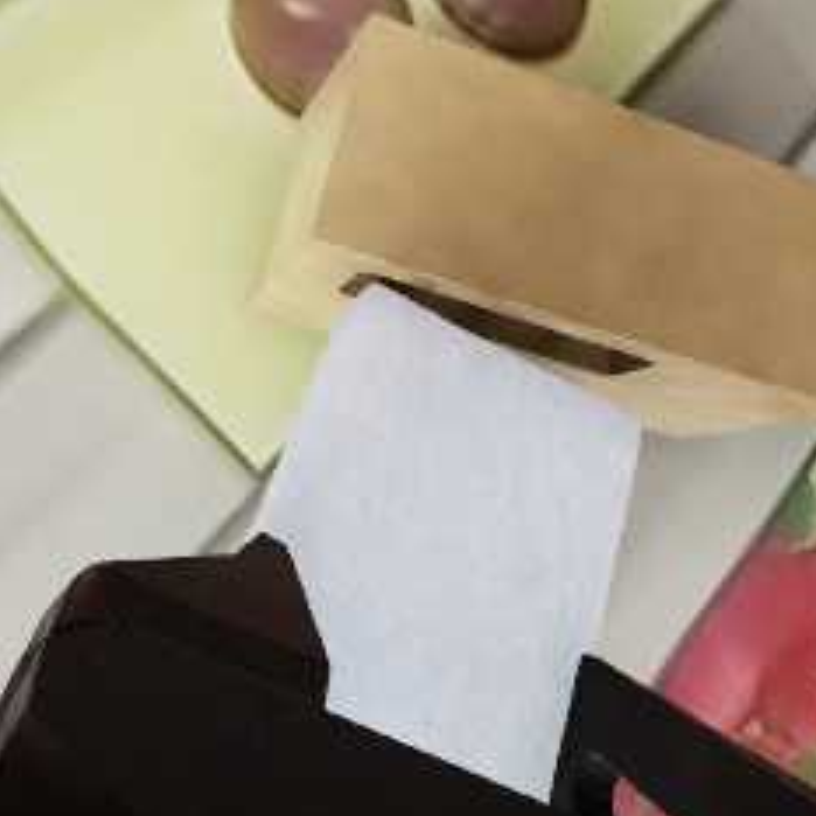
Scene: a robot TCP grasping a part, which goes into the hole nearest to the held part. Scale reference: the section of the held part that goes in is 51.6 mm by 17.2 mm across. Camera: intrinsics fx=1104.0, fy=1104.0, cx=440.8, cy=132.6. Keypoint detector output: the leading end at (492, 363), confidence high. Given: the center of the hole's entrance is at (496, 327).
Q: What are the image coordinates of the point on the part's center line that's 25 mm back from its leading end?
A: (447, 508)
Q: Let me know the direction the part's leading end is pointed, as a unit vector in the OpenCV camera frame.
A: [0.30, -0.75, 0.58]
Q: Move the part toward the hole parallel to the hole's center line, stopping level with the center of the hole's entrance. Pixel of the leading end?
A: (499, 327)
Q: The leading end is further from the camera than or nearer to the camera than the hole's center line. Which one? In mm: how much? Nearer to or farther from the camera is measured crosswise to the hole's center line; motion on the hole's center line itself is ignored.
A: Can't tell exactly from this view: probably between 4.0 mm nearer and 6.0 mm further. A closer look or another angle would help.
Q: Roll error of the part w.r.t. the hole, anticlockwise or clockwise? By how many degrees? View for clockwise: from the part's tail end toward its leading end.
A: 1.5° clockwise
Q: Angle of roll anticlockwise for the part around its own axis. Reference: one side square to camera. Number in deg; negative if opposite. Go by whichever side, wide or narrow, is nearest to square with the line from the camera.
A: -19.7
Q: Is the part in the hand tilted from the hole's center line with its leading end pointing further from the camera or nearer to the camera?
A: Further
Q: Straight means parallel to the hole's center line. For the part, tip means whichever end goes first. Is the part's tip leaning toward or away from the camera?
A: It's leaning away from the camera.
